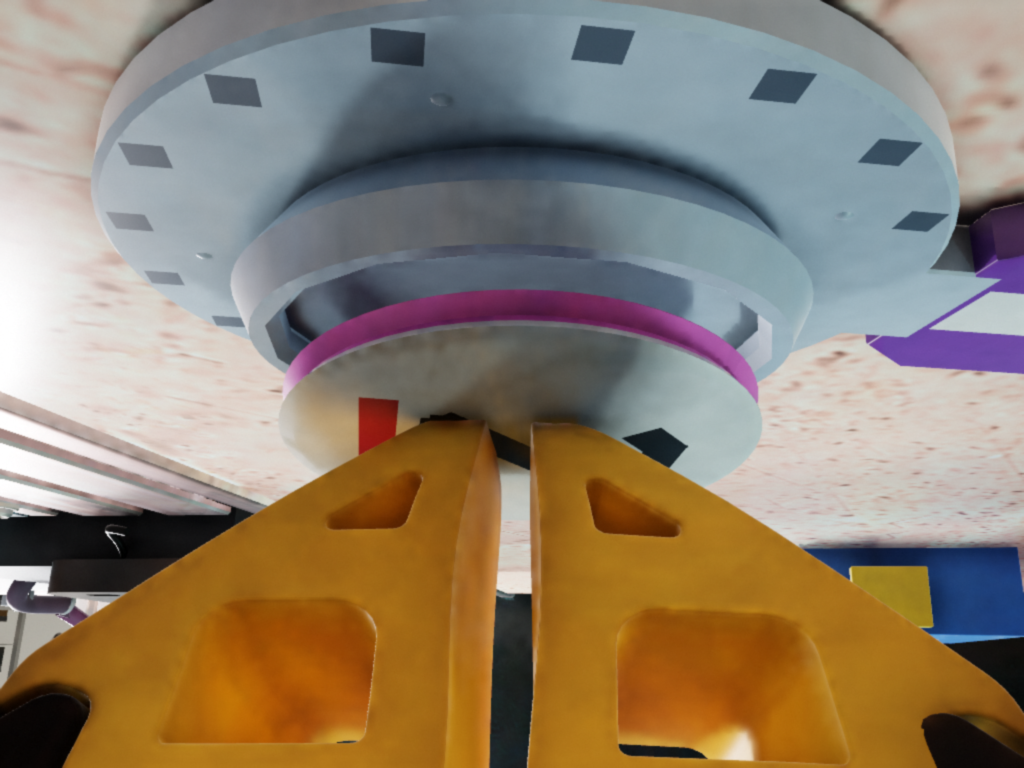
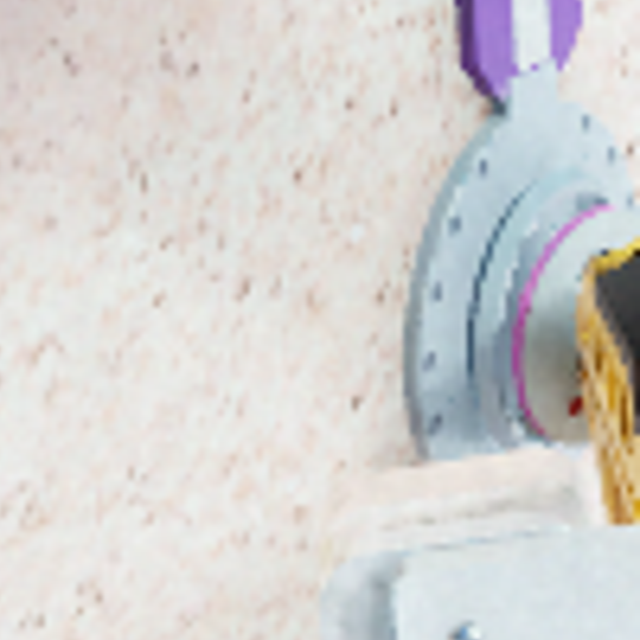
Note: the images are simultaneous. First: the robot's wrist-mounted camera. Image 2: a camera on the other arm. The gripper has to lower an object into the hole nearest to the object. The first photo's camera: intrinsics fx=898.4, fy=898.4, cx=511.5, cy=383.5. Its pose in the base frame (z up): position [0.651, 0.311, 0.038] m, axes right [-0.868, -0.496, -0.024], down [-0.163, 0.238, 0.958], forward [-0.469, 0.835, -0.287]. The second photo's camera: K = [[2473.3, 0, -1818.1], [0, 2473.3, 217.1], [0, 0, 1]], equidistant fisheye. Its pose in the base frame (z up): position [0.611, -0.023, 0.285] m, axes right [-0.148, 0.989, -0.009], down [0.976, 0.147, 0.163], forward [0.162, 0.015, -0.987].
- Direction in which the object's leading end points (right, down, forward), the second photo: [0.18, -0.21, 0.96]
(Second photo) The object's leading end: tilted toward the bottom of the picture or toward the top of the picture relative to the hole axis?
Up
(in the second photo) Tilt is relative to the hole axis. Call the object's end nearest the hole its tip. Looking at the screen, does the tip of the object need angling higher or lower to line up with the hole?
Lower
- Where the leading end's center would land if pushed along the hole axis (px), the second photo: (567, 319)
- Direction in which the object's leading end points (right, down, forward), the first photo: [0.01, -0.89, 0.45]
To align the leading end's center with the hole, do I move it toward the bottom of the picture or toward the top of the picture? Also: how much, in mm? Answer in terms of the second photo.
Up, 0.1 mm
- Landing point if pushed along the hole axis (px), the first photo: (521, 356)
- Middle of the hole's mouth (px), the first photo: (519, 358)
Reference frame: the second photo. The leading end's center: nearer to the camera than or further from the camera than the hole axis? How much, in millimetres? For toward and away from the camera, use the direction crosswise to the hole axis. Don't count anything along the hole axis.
Nearer, 0.4 mm
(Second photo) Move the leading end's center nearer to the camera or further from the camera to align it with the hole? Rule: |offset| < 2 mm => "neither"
neither
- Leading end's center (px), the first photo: (519, 411)
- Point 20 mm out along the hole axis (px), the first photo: (514, 589)
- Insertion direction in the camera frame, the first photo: [0.02, -0.96, 0.29]
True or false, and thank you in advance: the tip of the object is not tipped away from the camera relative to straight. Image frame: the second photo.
False
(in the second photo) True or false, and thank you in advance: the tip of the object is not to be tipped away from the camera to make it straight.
True
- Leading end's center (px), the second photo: (587, 324)
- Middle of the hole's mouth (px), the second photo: (568, 318)
